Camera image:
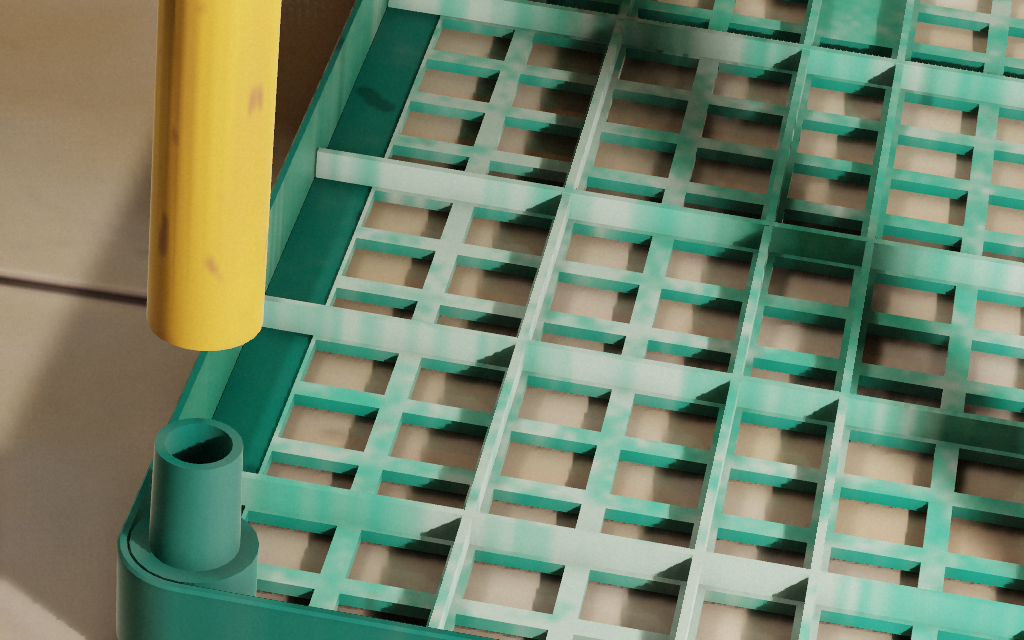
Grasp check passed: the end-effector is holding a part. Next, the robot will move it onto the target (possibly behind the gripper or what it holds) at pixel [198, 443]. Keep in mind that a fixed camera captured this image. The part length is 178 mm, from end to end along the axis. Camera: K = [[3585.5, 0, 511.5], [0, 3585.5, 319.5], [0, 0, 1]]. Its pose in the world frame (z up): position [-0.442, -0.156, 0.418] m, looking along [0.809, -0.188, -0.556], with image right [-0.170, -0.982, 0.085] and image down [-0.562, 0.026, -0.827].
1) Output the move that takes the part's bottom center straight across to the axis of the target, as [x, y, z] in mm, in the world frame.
[10.5, -1.3, 0.0]
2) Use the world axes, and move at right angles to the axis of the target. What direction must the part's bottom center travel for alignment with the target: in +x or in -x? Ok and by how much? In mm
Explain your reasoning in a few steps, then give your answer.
Move right ≈ 0.0 mm, along [-0.12, -0.99, 0.00]
Move away from the camera ≈ 10.6 mm, along [0.99, -0.12, 0.00]
x: 0.0 × -0.12 + 10.6 × 0.99 = 10.5 mm
So: +x, 10.5 mm
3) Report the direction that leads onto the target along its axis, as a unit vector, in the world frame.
[0.00, 0.00, -1.00]
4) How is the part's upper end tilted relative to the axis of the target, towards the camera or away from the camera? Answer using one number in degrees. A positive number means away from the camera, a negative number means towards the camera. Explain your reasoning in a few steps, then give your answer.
If it were straight, the part would be seen about 56° from end-on
It's seen about 57° from end-on
Its upper end leans 57 - 56 = 1° away from the camera, so its bottom points towards the camera
So: 1
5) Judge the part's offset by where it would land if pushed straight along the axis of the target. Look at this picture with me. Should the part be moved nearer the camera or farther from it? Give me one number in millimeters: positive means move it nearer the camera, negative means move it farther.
-10.6 mm
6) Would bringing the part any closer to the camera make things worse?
Yes
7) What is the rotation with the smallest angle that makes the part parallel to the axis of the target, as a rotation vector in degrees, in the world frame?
[0, -1, 0]
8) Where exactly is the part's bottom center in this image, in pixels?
(204, 318)
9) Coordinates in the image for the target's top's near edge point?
(197, 470)
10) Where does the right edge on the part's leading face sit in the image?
(263, 321)
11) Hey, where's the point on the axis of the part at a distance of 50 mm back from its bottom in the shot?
(216, 58)
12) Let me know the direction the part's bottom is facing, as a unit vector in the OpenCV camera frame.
[-0.09, 0.84, 0.54]
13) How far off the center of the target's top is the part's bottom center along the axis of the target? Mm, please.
33.7 mm
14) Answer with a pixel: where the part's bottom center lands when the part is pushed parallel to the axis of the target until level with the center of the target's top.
(197, 479)
